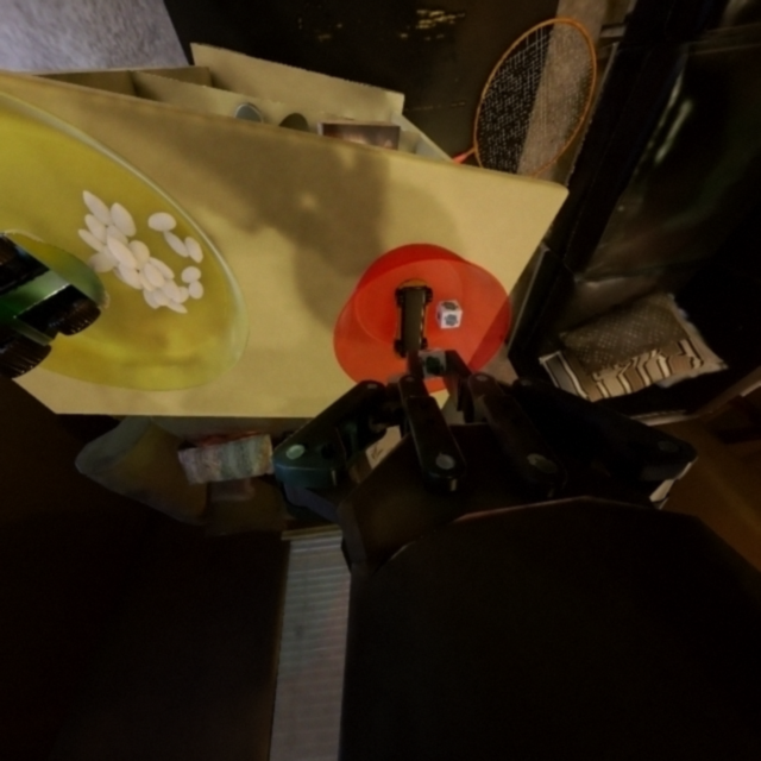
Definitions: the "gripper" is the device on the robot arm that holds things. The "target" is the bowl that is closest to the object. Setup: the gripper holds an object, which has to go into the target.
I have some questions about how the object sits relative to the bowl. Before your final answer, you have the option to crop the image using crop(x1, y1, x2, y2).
crop(210, 130, 550, 470)
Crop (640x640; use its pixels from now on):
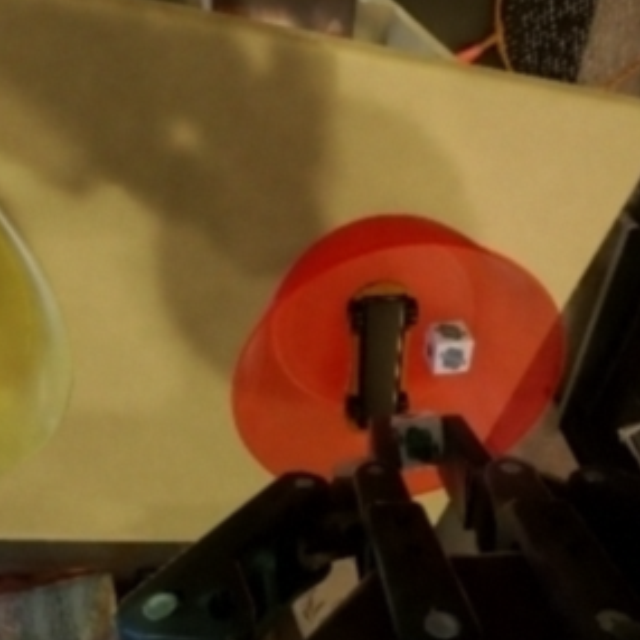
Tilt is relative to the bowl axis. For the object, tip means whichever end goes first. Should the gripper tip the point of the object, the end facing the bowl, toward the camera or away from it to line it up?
Toward the camera
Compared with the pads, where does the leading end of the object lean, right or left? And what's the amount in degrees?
left, 1 degree
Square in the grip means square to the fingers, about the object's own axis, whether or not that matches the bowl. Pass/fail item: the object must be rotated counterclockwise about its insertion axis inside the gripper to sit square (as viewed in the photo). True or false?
False
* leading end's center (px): (409, 436)
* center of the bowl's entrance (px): (397, 402)
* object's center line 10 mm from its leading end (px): (414, 441)
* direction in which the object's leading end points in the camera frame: [-0.01, -0.23, 0.97]
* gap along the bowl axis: 17.3 mm
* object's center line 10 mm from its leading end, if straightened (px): (415, 457)
